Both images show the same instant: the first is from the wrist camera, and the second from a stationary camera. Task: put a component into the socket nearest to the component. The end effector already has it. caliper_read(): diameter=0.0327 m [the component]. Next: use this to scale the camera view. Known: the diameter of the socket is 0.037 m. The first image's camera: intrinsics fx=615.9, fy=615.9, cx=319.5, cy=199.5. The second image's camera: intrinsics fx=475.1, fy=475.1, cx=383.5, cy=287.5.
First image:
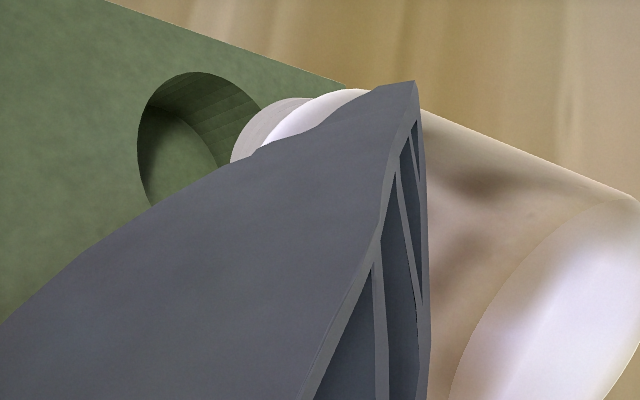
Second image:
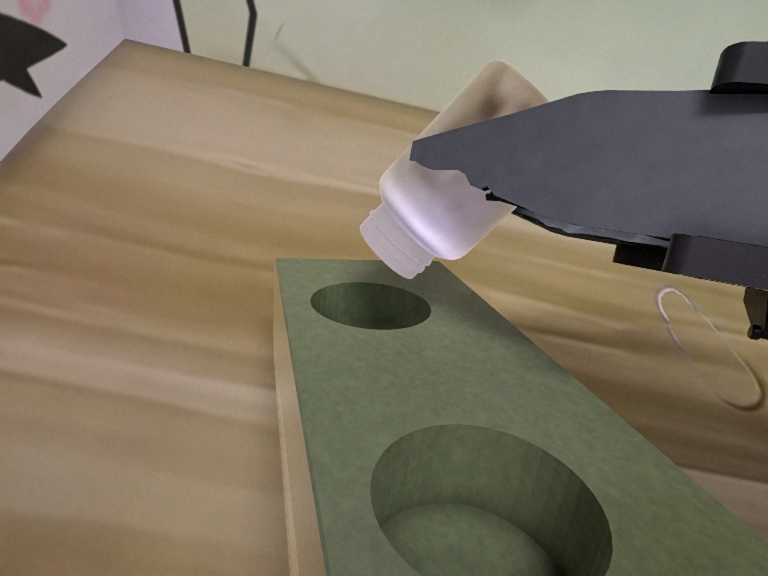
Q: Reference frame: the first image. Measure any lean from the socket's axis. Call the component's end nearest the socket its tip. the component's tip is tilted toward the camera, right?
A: no

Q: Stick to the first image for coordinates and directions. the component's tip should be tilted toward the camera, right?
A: yes

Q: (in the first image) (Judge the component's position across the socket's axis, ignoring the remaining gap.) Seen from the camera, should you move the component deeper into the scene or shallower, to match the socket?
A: Deeper

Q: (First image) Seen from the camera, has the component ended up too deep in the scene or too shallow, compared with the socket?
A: Too shallow

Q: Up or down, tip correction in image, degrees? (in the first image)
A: Down 28°

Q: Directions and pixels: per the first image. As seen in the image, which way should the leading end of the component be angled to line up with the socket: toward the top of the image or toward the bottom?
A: bottom

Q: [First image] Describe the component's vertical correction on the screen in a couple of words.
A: Move it up

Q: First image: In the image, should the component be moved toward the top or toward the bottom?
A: Top
